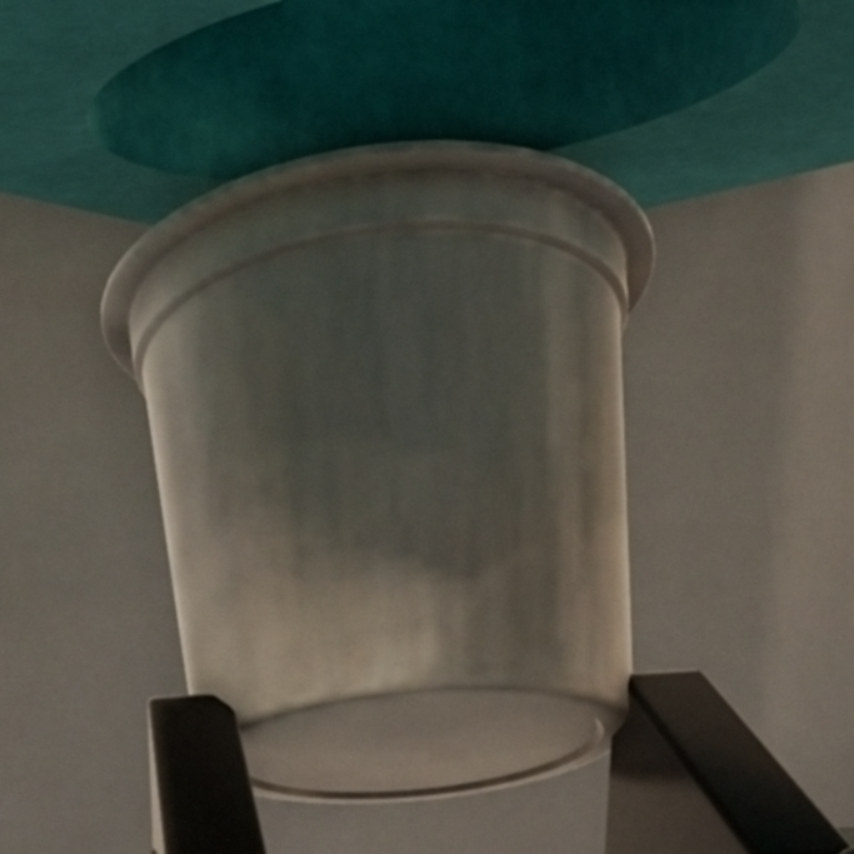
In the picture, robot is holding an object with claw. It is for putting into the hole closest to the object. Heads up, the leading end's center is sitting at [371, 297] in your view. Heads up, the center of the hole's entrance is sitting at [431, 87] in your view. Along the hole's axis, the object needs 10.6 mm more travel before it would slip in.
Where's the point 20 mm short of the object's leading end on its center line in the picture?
[389, 497]

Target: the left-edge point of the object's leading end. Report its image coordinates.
[105, 335]

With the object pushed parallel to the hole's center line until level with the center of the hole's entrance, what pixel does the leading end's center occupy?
[363, 182]

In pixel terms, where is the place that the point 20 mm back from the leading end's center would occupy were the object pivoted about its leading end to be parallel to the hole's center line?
[387, 513]

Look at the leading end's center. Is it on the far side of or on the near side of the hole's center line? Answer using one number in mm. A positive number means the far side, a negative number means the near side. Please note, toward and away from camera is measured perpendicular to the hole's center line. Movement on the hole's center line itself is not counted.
27.6

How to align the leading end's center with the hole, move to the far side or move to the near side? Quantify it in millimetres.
27.6 mm to the near side

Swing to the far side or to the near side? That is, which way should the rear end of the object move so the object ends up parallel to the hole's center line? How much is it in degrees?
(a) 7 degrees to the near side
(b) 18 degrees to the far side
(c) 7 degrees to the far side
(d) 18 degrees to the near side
b

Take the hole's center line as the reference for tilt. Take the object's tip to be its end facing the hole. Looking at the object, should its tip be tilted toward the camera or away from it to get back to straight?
toward

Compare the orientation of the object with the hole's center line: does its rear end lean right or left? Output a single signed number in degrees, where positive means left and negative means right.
-1

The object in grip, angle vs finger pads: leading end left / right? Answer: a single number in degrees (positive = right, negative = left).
1

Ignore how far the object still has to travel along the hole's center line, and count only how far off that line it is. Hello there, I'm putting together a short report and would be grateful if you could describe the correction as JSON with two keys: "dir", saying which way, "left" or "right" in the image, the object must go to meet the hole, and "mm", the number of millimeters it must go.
{"dir": "right", "mm": 6.2}
